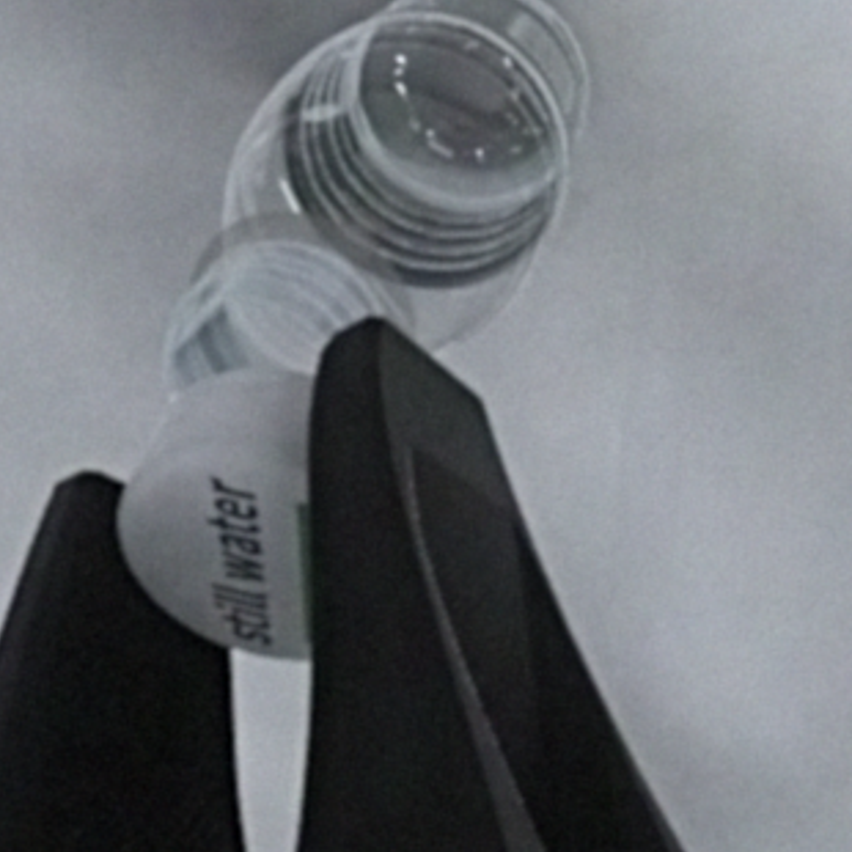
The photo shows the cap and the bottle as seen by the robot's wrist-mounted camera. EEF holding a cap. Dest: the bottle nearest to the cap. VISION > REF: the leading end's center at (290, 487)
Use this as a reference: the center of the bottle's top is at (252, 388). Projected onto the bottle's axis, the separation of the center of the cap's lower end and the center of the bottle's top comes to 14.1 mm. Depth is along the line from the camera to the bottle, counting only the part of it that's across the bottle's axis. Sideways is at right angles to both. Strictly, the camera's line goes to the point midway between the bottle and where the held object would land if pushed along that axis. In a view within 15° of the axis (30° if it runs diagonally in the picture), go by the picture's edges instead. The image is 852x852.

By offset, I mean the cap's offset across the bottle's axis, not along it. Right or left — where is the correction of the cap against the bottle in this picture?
Left
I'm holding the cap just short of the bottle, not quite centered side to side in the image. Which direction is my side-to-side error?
Rightward.
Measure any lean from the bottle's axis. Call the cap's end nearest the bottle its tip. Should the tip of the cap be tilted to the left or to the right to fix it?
The tip should be tilted to the right.
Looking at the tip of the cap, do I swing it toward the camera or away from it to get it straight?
Away
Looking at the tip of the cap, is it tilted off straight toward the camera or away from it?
Toward
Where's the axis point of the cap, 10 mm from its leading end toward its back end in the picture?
(265, 553)
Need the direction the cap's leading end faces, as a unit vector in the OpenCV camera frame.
[0.27, -0.63, 0.73]
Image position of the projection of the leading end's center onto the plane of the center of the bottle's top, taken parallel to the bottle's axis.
(329, 419)
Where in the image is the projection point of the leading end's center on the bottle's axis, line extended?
(206, 452)
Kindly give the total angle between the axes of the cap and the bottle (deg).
8
